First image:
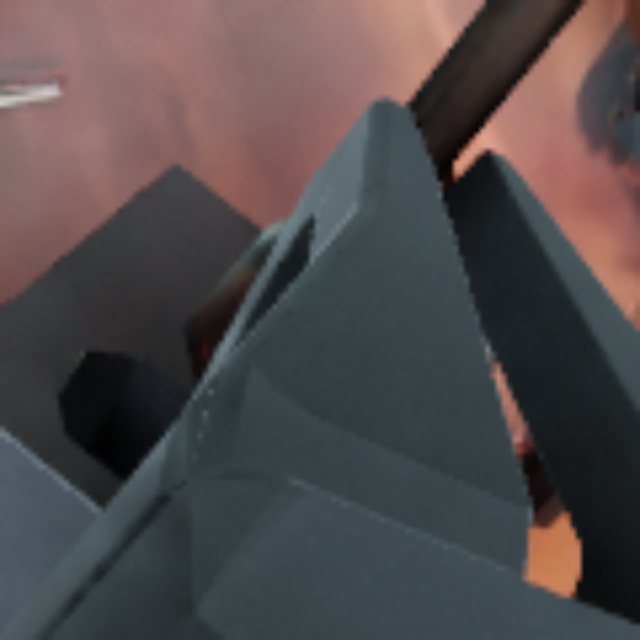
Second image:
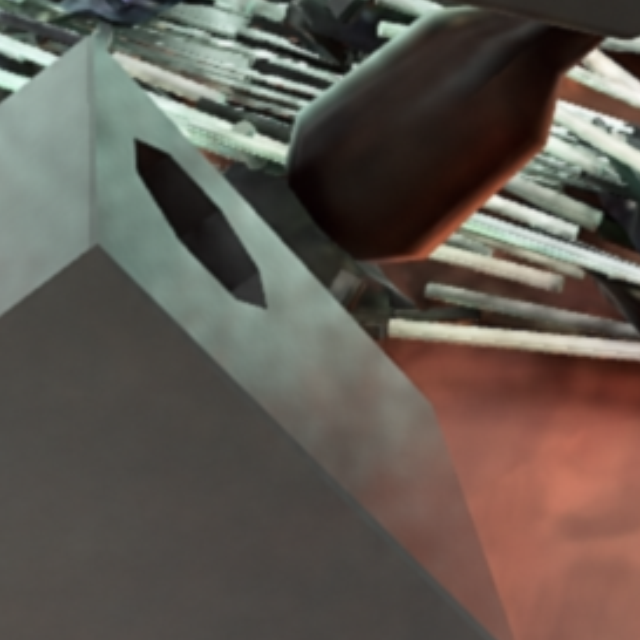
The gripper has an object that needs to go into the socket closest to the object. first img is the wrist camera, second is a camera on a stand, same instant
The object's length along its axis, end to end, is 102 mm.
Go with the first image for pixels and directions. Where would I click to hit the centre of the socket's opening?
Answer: (133, 416)
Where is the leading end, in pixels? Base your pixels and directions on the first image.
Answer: (237, 377)
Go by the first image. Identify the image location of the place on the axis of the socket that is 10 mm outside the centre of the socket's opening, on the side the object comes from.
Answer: (169, 363)
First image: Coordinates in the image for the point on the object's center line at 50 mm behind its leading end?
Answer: (464, 91)
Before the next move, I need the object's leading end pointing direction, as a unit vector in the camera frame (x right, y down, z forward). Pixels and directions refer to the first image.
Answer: [-0.49, 0.65, 0.58]
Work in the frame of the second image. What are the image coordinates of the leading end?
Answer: (329, 214)
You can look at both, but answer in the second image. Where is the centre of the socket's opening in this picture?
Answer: (201, 224)
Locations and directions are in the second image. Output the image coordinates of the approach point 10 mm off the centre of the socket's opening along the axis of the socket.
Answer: (283, 162)
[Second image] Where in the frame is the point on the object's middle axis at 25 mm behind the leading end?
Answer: (535, 38)
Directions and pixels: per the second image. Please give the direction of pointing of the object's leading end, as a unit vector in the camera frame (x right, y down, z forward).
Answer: [-0.76, 0.62, 0.20]
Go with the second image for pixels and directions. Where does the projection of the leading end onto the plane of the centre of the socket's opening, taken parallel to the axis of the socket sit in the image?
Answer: (232, 285)
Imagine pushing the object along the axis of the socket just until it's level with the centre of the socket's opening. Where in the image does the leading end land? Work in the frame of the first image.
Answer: (195, 436)
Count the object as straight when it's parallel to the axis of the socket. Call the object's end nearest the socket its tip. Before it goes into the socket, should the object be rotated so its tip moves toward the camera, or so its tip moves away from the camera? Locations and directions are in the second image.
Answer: It should be rotated so its tip moves toward the camera.
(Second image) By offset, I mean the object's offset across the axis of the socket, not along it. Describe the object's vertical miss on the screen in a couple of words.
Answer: Too far down
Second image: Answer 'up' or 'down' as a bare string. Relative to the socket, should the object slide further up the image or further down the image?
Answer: up
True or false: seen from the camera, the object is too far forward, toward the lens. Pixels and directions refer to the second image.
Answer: True
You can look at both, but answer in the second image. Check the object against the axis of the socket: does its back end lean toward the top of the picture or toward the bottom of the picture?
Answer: Up
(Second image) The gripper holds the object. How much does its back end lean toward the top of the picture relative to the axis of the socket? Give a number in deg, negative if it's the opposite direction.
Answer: 4
